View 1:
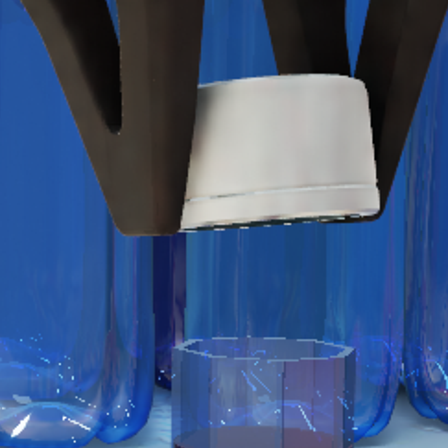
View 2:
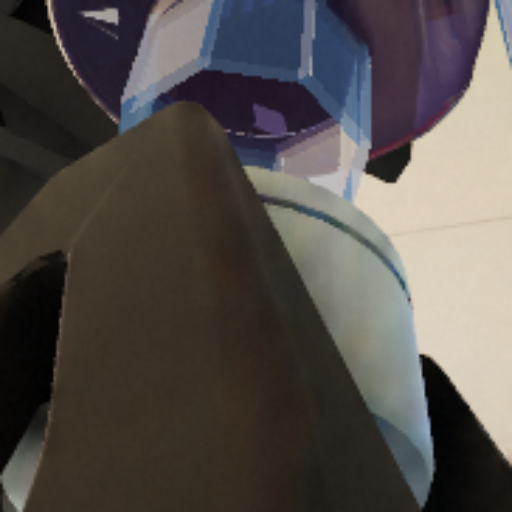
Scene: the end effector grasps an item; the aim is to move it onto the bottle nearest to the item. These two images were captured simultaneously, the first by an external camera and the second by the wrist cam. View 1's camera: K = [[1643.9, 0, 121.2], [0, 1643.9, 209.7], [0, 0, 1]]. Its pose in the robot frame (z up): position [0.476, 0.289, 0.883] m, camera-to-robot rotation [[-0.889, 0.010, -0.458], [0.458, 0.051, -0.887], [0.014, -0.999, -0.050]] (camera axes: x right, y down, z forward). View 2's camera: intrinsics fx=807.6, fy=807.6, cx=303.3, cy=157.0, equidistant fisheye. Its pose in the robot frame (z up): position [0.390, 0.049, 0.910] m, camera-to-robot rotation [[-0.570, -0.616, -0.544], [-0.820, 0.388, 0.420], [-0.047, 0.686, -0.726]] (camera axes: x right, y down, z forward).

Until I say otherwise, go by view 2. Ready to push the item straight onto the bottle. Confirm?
Not yet. Tilt the item's back end 4° left and 7° farther from the camera, pivoting on its leading end. Then push it straight on.
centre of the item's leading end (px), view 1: (268, 222)
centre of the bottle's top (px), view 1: (264, 347)
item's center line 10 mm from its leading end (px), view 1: (262, 154)
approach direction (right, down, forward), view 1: [-0.01, 1.00, 0.05]
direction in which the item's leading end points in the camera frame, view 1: [0.08, 1.00, -0.05]
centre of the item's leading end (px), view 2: (221, 308)
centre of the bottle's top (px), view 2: (239, 161)
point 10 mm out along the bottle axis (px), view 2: (228, 235)
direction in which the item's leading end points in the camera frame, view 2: [-0.03, -0.60, 0.80]
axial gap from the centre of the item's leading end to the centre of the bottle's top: 18.1 mm
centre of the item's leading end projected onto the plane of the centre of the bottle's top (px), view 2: (242, 162)
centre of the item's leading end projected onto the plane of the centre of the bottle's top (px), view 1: (265, 347)
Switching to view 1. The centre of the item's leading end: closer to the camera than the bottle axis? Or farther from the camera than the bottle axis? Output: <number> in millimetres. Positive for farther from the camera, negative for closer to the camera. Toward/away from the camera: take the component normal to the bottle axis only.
+0.3
